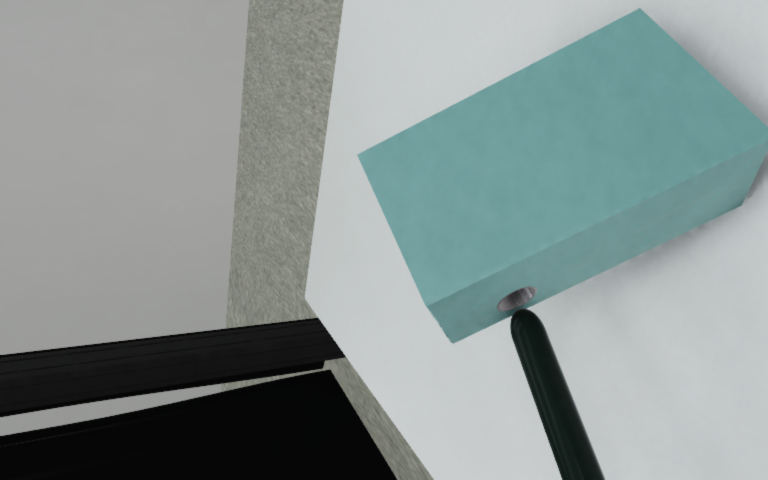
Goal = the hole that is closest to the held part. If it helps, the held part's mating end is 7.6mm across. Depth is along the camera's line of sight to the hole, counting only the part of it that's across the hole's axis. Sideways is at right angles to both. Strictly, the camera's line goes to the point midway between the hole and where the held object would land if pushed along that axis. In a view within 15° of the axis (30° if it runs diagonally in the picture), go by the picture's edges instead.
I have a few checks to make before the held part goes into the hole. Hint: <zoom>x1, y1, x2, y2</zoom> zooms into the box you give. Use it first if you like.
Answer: <zoom>430, 230, 600, 400</zoom>
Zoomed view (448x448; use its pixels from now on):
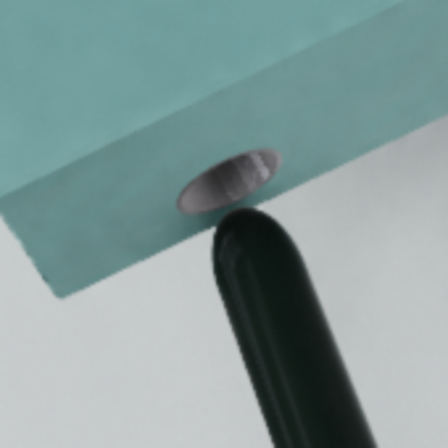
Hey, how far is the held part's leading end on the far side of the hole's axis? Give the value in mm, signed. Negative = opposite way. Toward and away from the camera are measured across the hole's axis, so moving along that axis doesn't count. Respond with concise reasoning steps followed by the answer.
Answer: Leading end at [236, 210], hole at [229, 182]
Gap along the axis ≈ 0.6 mm
Pushed straight in, it lands at [233, 204]
Its miss has a component of 21.3 px further from the camera
Scale that way ≈ 4.26 px/mm
Offset = 21.3 / 4.26 = 5.0 mm
Final answer: +5.0
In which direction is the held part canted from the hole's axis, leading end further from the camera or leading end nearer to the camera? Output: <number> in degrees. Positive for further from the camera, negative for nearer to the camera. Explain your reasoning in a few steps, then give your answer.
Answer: Leading end at [236, 210]
10 mm back along its center line: [276, 315]
If it were straight, that would be at [293, 312]
The difference has a component of 2.9 px nearer to the camera
At about 3.49 px/mm, that's 2.9 / 3.49 = 0.8 mm
Its back end leans asin(0.8 / 10) = 5° that way, so its leading end points further from the camera
Final answer: +5
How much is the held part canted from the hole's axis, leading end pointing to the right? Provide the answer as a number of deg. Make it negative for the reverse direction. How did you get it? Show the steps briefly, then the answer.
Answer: Leading end at [236, 210]
10 mm back along its center line: [276, 315]
If it were straight, that would be at [293, 312]
The difference has a component of 16.6 px to the left
At about 12.26 px/mm, that's 16.6 / 12.26 = 1.4 mm
Its back end leans asin(1.4 / 10) = 8° that way, so its leading end points to the right
Final answer: +8
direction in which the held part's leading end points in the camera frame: [-0.19, -0.79, 0.58]
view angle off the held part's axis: 65 degrees
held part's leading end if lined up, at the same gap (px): [233, 188]
